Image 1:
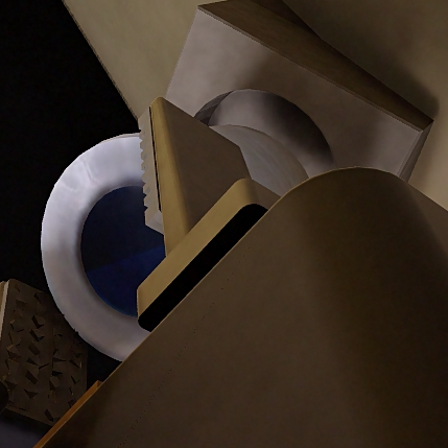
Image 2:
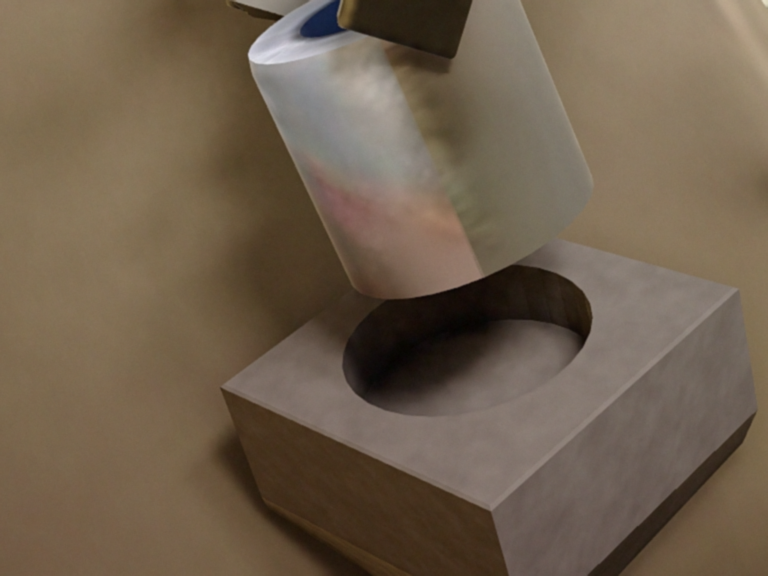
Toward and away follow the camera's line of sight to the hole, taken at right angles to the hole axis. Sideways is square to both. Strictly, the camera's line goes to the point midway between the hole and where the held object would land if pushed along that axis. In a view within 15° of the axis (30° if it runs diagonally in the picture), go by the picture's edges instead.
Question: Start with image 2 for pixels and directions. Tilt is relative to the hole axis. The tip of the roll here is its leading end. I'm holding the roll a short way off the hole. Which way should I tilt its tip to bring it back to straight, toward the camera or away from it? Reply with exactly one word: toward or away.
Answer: away
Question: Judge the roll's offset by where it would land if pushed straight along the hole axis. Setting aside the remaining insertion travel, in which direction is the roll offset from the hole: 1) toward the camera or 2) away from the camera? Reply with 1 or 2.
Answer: 2
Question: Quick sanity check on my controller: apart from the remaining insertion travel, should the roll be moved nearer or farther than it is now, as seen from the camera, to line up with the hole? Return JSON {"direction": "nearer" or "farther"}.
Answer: {"direction": "nearer"}
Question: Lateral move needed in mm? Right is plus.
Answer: -6.9 mm
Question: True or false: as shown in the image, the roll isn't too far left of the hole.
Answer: True
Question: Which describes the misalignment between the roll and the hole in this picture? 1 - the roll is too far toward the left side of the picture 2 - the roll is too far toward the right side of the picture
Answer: 2
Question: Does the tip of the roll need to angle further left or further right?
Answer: Further left
